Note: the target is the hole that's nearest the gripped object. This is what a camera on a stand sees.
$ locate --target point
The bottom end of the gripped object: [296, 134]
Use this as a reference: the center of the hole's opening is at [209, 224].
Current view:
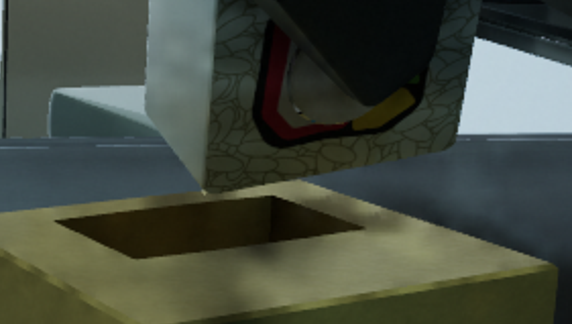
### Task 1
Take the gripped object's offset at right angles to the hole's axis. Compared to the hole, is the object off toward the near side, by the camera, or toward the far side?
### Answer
Toward the far side, 2.8 mm.
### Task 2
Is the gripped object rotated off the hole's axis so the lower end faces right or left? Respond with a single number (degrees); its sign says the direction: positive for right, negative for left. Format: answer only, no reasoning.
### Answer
-2
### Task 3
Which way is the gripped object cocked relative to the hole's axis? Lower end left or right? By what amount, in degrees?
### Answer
2° left
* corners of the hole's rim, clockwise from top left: [50, 219], [270, 194], [370, 229], [137, 260]
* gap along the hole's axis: 12.4 mm
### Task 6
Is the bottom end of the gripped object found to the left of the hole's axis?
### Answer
no
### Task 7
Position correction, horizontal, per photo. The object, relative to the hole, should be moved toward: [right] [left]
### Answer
Left
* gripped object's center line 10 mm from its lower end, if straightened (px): [301, 59]
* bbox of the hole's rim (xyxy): [50, 194, 370, 260]
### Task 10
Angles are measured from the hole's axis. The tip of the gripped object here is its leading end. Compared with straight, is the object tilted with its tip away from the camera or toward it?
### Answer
It's tilted with its tip away from the camera.
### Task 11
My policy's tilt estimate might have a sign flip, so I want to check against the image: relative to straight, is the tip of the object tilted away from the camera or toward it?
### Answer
The tip is tilted away from the camera.
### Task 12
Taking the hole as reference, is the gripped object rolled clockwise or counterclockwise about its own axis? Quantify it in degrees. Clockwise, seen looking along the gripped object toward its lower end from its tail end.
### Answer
10° clockwise
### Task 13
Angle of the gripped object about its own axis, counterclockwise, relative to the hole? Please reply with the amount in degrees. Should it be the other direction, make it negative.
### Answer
-10
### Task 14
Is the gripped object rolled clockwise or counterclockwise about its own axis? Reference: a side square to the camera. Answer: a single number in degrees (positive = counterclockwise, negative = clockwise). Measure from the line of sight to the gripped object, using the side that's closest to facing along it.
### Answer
30
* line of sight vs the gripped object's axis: 59°
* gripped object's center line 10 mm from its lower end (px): [304, 68]
